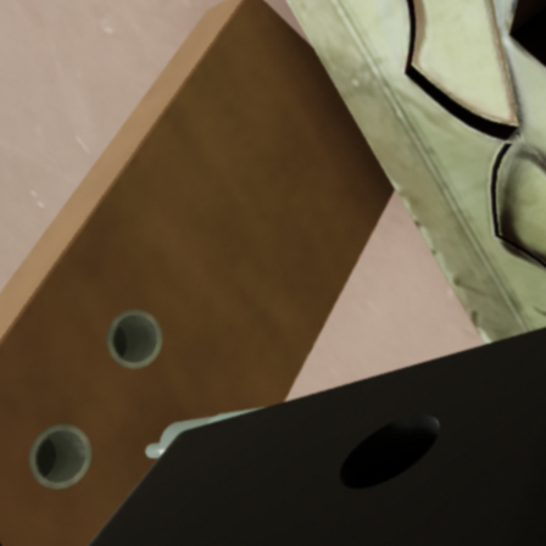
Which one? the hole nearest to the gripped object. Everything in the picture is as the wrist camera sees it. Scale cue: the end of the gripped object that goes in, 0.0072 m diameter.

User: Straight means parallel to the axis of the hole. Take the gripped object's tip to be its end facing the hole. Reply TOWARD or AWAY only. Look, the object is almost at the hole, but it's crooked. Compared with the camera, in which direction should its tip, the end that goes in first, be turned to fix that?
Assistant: AWAY
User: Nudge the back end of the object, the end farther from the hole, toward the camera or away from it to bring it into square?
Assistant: Toward the camera
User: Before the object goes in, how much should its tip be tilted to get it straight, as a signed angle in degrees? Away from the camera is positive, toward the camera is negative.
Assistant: +9°
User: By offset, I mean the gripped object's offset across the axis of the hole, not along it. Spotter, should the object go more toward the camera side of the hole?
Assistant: Yes
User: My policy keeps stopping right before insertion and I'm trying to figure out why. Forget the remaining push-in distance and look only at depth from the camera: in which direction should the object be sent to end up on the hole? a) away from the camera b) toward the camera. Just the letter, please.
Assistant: b
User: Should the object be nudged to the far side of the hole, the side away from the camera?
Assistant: No
